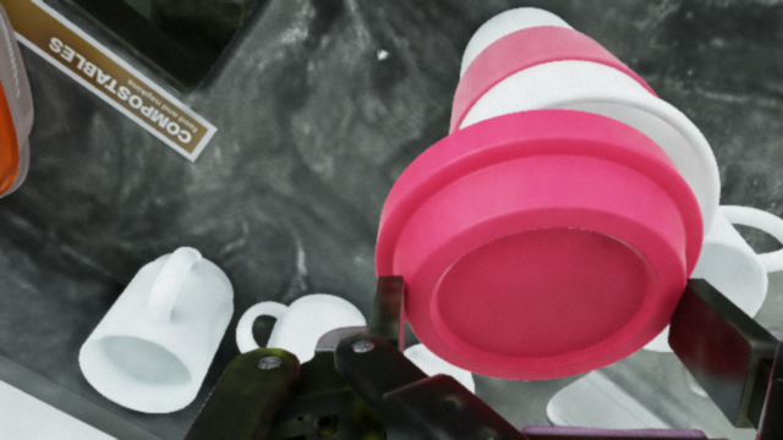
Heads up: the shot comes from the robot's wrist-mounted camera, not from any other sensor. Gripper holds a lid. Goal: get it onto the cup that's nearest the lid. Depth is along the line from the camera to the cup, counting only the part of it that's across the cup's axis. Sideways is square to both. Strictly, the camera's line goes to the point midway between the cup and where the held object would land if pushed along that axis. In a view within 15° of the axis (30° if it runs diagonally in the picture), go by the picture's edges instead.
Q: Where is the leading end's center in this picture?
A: [526, 235]

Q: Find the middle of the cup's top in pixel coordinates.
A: [576, 220]

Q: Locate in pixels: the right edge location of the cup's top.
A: [721, 181]

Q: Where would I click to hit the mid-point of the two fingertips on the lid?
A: [530, 292]

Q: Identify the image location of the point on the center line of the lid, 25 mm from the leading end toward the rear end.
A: [538, 296]

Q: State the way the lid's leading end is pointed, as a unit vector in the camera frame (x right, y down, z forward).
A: [0.04, -0.68, 0.74]

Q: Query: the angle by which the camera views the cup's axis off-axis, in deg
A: 35.4 deg

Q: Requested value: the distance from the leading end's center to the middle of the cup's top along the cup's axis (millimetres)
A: 11 mm

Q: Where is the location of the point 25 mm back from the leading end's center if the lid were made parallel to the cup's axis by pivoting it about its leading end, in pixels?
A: [537, 286]

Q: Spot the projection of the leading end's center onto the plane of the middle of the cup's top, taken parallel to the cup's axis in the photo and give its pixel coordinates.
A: [522, 217]

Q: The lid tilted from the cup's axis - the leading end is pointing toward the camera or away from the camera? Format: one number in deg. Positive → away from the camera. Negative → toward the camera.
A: -9.5

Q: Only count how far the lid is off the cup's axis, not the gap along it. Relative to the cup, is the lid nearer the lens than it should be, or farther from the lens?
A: Nearer

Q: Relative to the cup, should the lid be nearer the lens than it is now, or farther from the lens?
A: Farther

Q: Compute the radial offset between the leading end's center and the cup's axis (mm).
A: 18 mm
